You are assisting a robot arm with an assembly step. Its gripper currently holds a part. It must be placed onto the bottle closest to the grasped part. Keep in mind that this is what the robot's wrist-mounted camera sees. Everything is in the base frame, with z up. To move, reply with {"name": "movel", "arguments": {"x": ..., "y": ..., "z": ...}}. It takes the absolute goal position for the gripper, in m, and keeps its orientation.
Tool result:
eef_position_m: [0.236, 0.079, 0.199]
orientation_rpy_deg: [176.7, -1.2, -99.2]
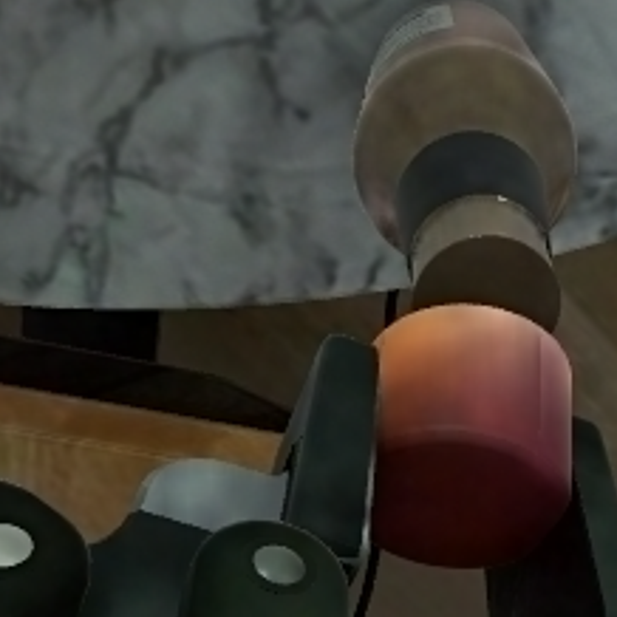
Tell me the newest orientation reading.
[176.7, -1.2, -99.2]

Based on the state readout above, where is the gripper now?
[0.236, 0.079, 0.199]
